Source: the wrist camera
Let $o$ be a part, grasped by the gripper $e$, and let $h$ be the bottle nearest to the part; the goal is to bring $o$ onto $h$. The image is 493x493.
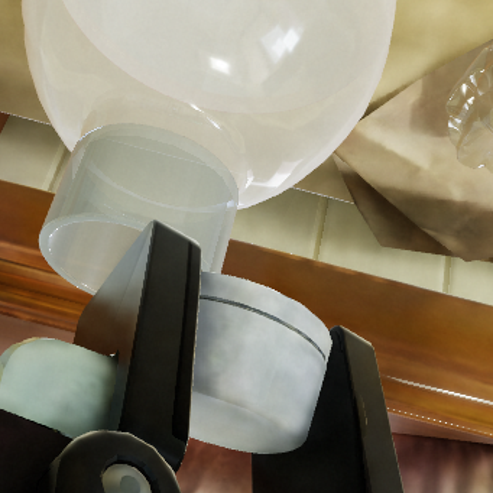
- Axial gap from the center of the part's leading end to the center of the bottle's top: 3.5 mm
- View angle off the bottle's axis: 62 degrees
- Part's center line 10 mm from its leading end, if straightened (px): (224, 383)
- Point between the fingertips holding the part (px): (231, 322)
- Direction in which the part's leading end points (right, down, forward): [0.27, -0.86, 0.44]

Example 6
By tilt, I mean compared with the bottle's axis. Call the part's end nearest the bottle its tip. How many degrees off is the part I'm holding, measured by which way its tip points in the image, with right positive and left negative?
4°

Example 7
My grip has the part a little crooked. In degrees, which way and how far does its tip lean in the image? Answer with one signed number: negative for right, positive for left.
-4°

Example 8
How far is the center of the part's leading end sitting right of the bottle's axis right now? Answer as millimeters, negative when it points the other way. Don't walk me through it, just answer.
17.1

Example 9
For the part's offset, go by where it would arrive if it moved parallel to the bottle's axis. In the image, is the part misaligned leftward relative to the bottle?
No
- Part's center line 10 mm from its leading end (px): (218, 383)
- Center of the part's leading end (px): (239, 318)

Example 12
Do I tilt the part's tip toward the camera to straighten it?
No.

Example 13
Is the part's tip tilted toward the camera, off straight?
Yes.
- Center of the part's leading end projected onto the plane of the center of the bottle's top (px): (244, 296)
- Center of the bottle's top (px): (127, 269)
